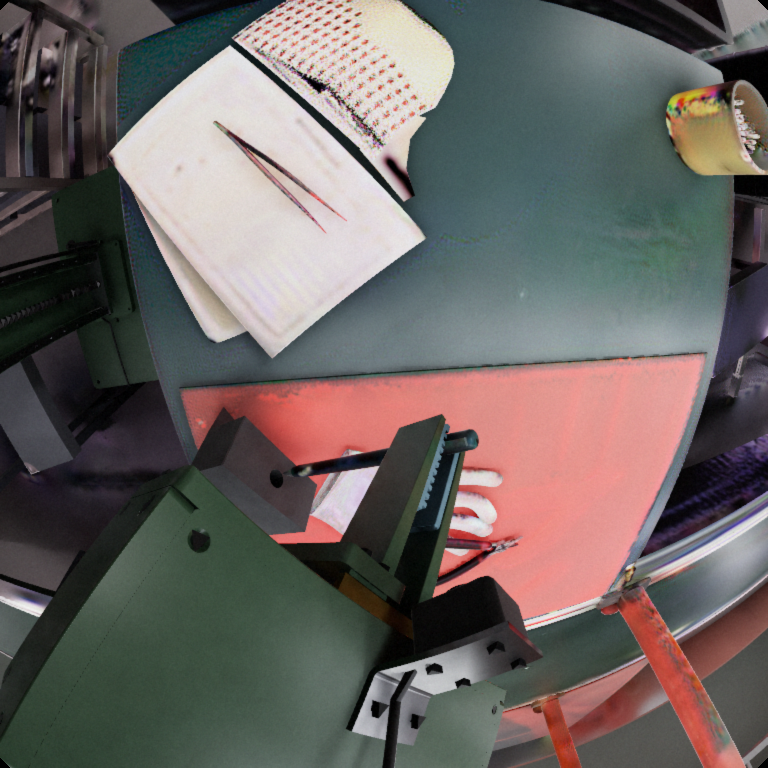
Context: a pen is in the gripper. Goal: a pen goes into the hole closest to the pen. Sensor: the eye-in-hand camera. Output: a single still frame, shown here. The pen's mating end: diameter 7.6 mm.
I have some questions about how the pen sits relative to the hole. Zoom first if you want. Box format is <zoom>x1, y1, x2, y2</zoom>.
<zoom>230, 430, 330, 530</zoom>
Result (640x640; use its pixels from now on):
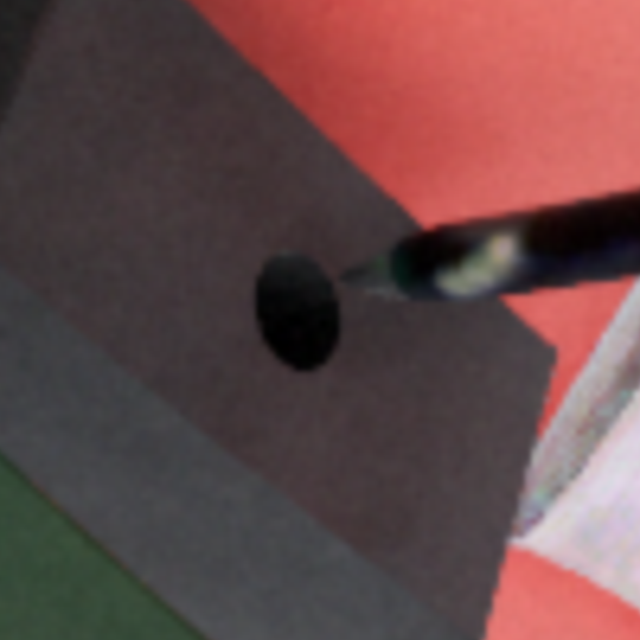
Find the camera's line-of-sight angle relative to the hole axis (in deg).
46.6 degrees
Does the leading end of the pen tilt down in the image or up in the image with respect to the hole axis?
Up
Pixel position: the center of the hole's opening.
(298, 311)
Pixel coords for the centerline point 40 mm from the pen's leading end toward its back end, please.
(579, 242)
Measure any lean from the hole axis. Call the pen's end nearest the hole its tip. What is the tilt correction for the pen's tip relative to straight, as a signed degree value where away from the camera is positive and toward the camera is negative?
-14.9°
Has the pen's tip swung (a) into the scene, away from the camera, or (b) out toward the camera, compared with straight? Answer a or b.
a
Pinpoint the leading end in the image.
(345, 278)
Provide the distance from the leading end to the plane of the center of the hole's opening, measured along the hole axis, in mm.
4.8 mm
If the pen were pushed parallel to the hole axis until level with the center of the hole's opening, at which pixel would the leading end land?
(313, 286)
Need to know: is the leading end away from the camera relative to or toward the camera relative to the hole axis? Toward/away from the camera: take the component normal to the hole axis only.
Away
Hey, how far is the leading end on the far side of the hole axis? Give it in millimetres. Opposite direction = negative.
3.2
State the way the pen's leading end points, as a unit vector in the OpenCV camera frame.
[-0.74, 0.26, 0.62]
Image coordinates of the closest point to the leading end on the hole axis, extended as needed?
(331, 303)
